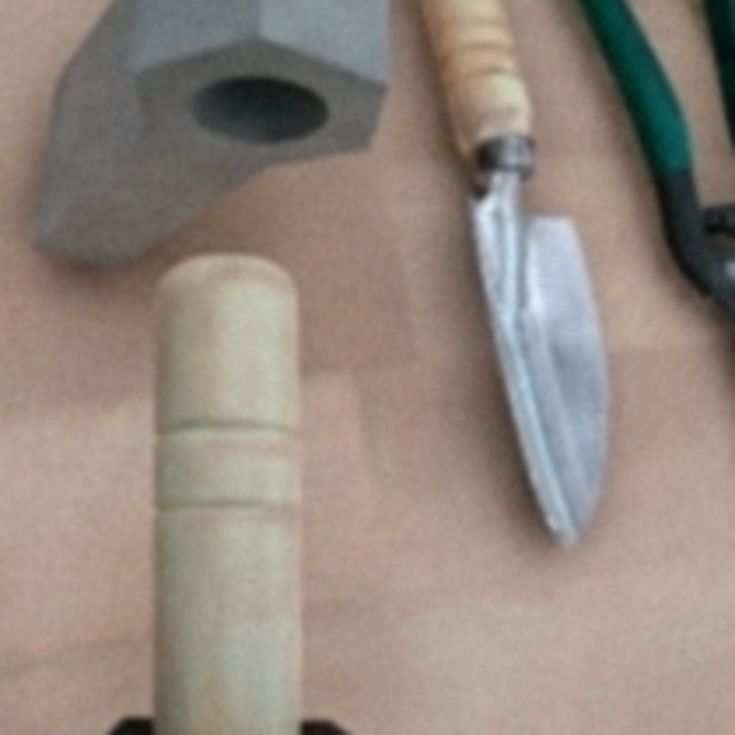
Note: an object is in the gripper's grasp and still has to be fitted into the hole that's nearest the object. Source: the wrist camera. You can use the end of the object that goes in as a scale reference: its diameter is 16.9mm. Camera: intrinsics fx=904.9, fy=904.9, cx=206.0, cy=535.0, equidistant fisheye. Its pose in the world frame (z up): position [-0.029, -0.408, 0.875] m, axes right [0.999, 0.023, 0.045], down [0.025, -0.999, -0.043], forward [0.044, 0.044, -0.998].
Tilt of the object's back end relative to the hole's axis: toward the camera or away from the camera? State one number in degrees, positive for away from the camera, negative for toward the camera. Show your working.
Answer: If it were straight, the object would be seen about 70° from end-on
It's seen about 70° from end-on
Its back end leans 70 - 70 = 0°
Answer: 0
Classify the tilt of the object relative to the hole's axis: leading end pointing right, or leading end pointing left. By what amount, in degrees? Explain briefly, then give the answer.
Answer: Leading end at (226, 269)
50 mm back along its center line: (225, 690)
If it were straight, that would be at (199, 689)
The difference has a component of 26.5 px right
At about 8.67 px/mm, that's 26.5 / 8.67 = 3.1 mm
Its back end leans asin(3.1 / 50) = 4° that way, so its leading end points left
Answer: left, 4 degrees
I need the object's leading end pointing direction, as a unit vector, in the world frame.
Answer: [-0.02, 1.00, 0.00]
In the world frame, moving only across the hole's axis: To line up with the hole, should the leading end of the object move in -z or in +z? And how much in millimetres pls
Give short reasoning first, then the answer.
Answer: Move right ≈ 3.0 mm, along [1.00, -0.04, 0.06]
Move away from the camera ≈ 2.3 mm, along [0.06, 0.00, -1.00]
z: 3.0 × 0.06 + 2.3 × -1.0 = -2.1 mm
Answer: -z, 2.1 mm
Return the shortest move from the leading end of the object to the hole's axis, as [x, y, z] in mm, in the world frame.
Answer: [3.1, -0.1, -2.1]
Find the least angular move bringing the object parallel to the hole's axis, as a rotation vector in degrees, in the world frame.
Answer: [0, 0, -3]
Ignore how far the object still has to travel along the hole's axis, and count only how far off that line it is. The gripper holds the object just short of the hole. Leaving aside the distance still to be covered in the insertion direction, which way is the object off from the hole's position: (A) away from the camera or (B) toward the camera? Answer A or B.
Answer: B
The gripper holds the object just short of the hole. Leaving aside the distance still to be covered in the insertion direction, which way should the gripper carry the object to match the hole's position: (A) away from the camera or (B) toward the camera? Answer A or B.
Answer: A
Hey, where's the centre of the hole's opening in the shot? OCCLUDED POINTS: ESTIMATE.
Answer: (259, 111)
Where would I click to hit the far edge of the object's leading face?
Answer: (225, 288)
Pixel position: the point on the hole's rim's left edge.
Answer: (188, 108)
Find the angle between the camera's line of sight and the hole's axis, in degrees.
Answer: 60 degrees
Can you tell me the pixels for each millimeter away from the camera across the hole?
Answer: 3.7
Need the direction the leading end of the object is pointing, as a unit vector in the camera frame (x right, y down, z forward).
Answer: [0.00, -1.00, 0.05]
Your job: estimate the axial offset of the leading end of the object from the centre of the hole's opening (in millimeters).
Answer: 23.5 mm
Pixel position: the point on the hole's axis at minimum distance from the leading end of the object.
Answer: (250, 276)
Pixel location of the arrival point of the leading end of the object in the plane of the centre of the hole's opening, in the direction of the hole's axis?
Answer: (236, 101)
